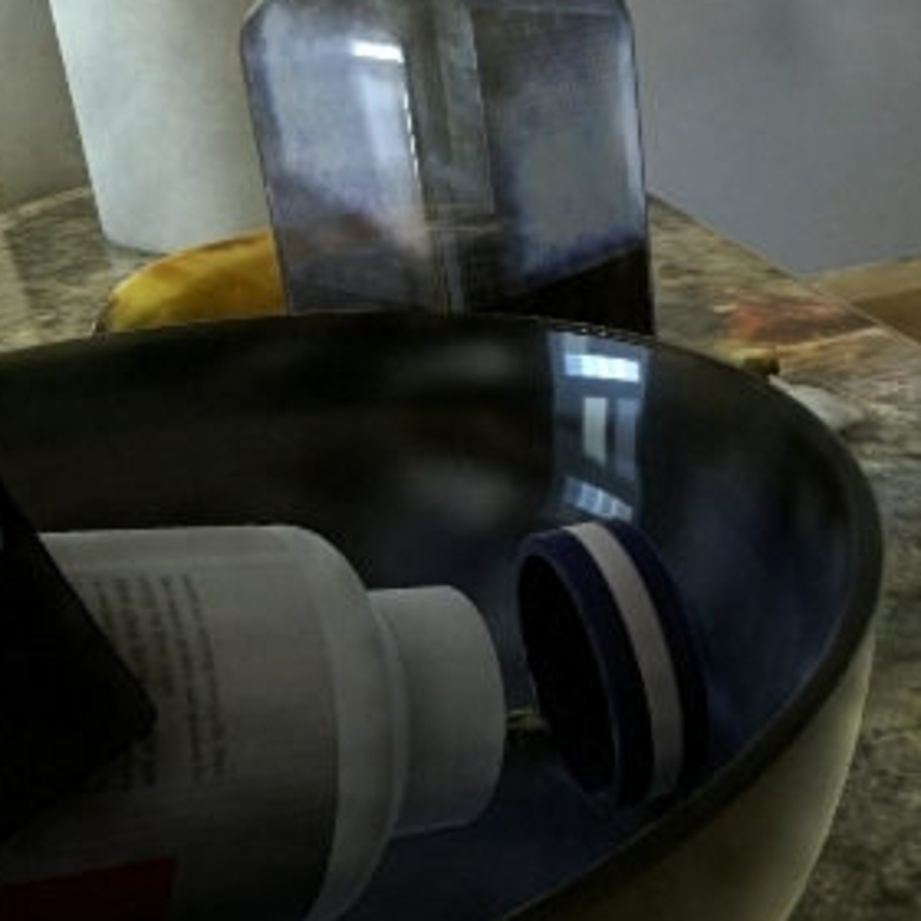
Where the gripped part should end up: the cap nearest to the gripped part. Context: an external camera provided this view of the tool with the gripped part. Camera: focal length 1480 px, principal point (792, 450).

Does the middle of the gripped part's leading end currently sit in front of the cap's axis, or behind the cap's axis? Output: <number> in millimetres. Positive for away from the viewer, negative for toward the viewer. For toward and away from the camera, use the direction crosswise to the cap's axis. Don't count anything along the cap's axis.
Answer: 2

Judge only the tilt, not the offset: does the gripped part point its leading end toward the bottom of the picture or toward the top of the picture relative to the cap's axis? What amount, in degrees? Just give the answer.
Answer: down, 9.2°

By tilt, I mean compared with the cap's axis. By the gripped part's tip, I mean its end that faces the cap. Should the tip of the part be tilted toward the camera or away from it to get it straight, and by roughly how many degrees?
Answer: Toward the camera, 16.2°

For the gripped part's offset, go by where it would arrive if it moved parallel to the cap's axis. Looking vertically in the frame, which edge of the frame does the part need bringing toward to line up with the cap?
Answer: The bottom edge

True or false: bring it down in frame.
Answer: True
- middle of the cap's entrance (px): (564, 676)
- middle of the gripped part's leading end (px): (447, 704)
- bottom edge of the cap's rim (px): (600, 800)
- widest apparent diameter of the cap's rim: 255 px
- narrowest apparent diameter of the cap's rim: 67 px
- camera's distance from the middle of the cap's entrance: 20.8 cm
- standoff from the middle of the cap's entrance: 16 mm
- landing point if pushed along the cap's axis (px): (559, 669)
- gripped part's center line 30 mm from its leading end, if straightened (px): (213, 776)
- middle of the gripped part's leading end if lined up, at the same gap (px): (451, 711)
